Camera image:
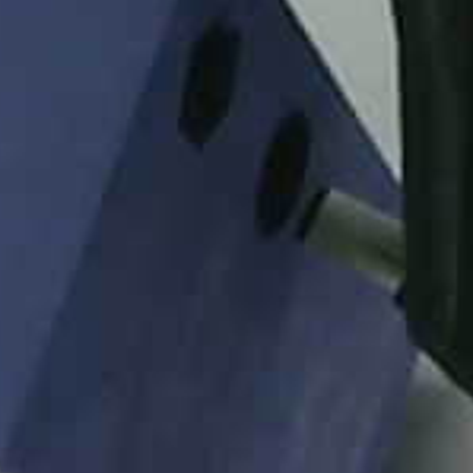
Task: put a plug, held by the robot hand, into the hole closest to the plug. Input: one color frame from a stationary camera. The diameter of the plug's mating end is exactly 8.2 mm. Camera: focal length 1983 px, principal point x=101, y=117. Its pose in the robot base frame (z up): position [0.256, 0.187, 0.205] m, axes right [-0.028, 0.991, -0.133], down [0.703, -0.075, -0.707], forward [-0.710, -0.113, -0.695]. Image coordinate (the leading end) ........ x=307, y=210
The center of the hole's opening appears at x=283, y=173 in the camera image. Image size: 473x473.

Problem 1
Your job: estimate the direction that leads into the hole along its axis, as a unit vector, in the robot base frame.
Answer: [-0.43, -0.90, 0.00]

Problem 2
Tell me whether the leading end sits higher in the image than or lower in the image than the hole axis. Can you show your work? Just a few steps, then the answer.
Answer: Leading end at x=307, y=210, hole at x=283, y=173
Gap along the axis ≈ 3.5 mm
Pushed straight in, it lands at x=271, y=200
Its miss has a component of 29.2 px toward the bottom of the picture
Scale that way ≈ 11.28 px/mm
Offset = 29.2 / 11.28 = 2.6 mm
Final answer: lower

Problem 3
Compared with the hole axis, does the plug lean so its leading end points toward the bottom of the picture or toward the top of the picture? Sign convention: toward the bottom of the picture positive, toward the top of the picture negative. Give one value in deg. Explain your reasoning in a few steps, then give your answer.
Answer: Leading end at x=307, y=210
10 mm back along its center line: x=411, y=263
If it were straight, that would be at x=415, y=240
The difference has a component of 23.4 px toward the bottom of the picture
At about 11.61 px/mm, that's 23.4 / 11.61 = 2.0 mm
Its tail end leans asin(2.0 / 10) = 12° that way, so its leading end points toward the top of the picture
Final answer: -12

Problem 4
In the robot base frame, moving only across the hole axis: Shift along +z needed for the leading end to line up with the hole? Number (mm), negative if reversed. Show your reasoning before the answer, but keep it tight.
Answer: Move toward the bottom of the picture ≈ -2.6 mm, along [0.69, -0.33, -0.64]
Move to the far side ≈ 1.4 mm, along [-0.58, 0.28, -0.77]
z: -2.6 × -0.64 + 1.4 × -0.77 = 0.6 mm
Final answer: 0.6

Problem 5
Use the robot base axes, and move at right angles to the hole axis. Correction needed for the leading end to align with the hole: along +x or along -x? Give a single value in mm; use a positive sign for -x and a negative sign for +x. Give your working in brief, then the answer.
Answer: Move toward the bottom of the picture ≈ -2.6 mm, along [0.69, -0.33, -0.64]
Move to the far side ≈ 1.4 mm, along [-0.58, 0.28, -0.77]
x: -2.6 × 0.69 + 1.4 × -0.58 = -2.6 mm
Final answer: 2.6

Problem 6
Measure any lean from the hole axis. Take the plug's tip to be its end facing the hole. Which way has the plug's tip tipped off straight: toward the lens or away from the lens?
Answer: Toward the lens, by 14°.

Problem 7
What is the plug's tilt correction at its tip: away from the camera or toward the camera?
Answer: The tip needs 14° away from the camera.

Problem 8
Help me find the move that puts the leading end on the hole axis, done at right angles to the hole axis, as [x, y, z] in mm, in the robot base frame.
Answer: [-2.6, 1.2, 0.6]

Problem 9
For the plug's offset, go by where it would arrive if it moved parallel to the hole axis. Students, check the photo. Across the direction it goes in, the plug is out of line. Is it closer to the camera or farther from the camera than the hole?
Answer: Closer

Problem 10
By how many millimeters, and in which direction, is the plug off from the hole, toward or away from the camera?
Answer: 1.4 mm toward the camera

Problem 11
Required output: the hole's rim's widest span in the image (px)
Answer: 134 px

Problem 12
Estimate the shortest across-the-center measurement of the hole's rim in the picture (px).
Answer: 43 px

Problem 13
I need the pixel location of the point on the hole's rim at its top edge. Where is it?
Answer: x=301, y=109

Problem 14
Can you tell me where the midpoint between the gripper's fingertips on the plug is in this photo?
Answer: x=427, y=234

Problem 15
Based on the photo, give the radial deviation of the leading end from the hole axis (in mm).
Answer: 2.9 mm
